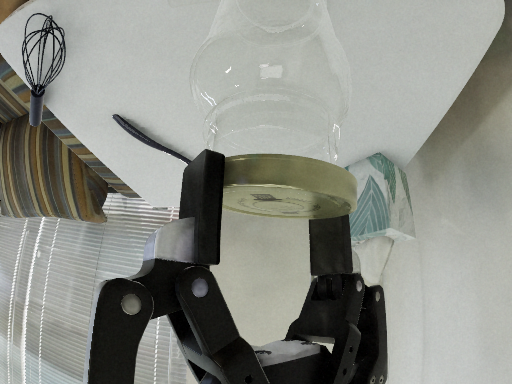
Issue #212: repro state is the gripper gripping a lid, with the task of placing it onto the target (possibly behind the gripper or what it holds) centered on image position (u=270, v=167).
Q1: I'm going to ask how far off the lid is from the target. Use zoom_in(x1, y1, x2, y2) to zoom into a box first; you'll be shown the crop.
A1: zoom_in(80, 10, 390, 320)
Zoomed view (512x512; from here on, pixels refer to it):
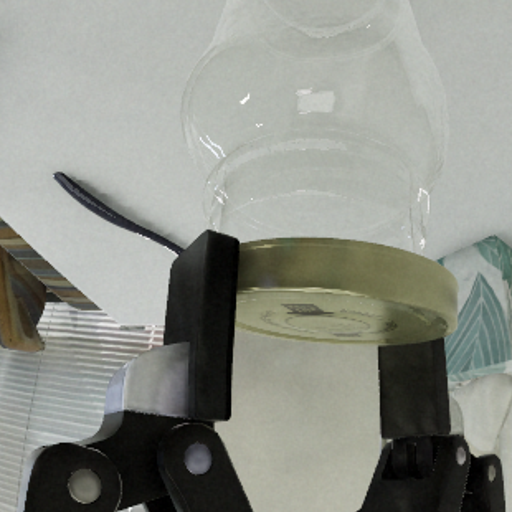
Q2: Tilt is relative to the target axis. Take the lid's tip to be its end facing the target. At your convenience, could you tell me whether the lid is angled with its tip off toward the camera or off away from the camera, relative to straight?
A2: Toward
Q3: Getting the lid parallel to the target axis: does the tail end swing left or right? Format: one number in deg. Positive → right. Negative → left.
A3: 3
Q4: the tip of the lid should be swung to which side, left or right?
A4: left
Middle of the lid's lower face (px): [329, 285]
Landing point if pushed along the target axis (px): [329, 260]
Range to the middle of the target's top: 11.6 cm
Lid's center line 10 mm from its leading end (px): [326, 323]
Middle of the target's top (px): [314, 259]
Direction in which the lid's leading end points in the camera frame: [0.09, -0.97, 0.23]
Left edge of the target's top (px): [206, 257]
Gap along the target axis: 7 mm
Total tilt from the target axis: 10°
